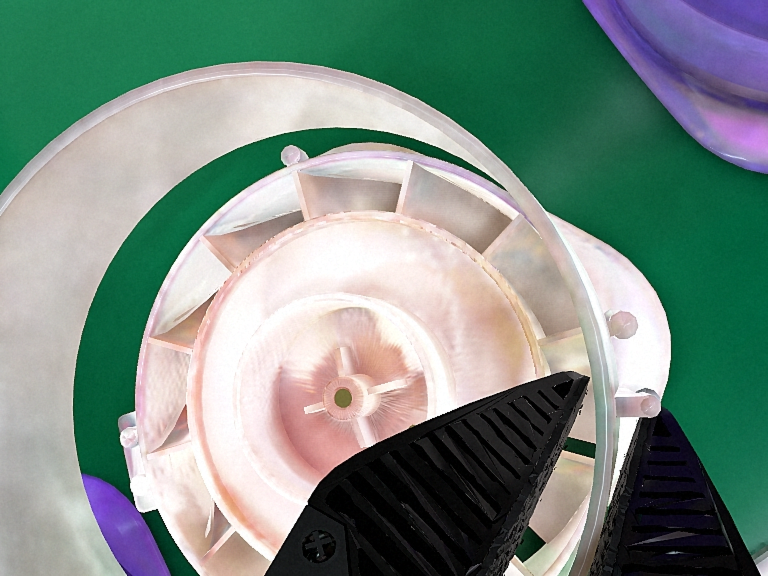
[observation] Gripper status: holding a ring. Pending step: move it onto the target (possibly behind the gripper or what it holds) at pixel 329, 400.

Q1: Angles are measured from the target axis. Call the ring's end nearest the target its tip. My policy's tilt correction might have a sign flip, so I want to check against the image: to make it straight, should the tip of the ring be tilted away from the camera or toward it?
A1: The tip should be tilted toward the camera.

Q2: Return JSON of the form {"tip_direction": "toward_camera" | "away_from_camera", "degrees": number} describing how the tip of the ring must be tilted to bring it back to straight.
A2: {"tip_direction": "toward_camera", "degrees": 3}

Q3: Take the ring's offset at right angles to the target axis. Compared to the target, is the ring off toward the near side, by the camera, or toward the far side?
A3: Toward the near side, 0.7 mm.

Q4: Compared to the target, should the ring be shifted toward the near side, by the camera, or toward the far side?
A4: Toward the far side, 0.7 mm.

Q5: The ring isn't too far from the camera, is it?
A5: No, it isn't.
